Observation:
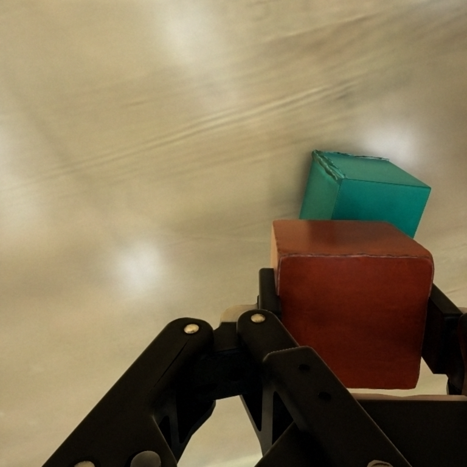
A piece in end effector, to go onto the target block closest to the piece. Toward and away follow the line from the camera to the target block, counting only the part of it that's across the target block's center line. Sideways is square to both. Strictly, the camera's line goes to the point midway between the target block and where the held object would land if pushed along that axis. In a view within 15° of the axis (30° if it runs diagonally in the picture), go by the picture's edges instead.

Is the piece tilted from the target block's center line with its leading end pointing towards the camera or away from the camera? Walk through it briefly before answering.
If it were straight, the piece would be seen about 36° from end-on
It's seen about 23° from end-on
Its back end leans 36 - 23 = 13° towards the camera, so its leading end points away from the camera
Answer: Away

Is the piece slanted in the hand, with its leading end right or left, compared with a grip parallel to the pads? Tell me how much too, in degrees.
0°

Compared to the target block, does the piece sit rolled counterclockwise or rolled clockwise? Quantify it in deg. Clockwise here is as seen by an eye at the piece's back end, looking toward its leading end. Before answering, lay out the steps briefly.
Across its leading end, its midline runs from (269, 272) to (382, 273)
Matched to the target block, that would run from (270, 265) to (380, 280)
So it's rolled about 8° counterclockwise
Answer: Counterclockwise, 8°
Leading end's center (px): (325, 272)
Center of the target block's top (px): (373, 227)
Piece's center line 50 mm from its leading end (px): (351, 325)
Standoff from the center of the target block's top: 12.8 mm
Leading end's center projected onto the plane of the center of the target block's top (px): (317, 259)
